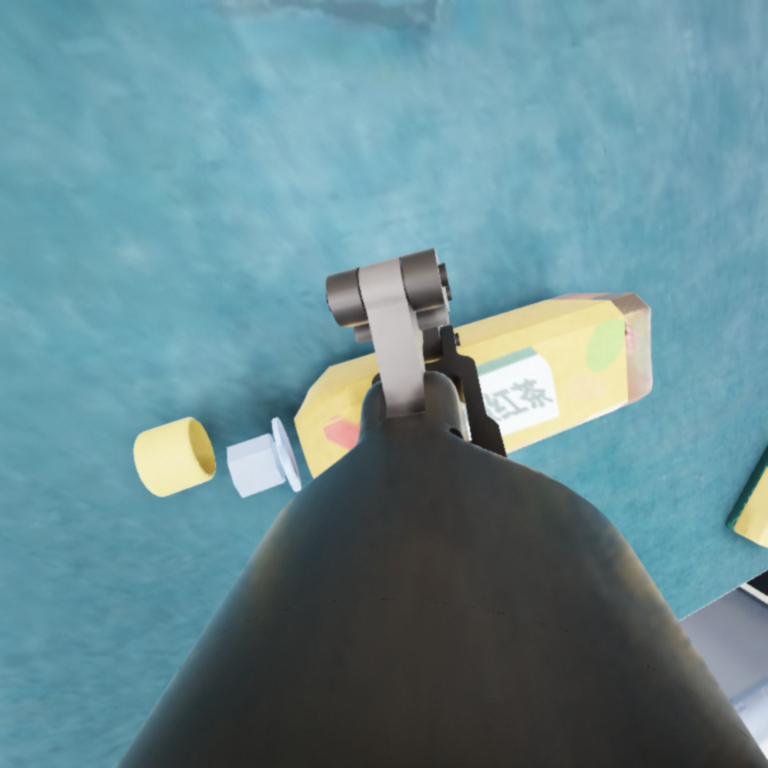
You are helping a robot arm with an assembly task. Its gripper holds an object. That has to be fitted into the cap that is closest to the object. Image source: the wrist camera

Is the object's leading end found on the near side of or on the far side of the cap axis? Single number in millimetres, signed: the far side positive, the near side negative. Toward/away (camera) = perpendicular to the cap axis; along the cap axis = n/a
-2.8
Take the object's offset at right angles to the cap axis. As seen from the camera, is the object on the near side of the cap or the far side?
near
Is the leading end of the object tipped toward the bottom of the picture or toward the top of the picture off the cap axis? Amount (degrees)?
0.8 degrees up
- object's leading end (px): (236, 471)
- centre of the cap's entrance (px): (202, 447)
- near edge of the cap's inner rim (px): (192, 449)
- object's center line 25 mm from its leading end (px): (293, 451)
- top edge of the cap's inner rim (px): (193, 419)
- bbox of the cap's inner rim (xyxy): [189, 419, 215, 474]
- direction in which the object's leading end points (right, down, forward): [-0.93, 0.31, -0.21]
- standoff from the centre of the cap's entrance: 10.8 mm
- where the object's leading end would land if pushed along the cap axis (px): (211, 481)
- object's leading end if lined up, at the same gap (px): (227, 438)
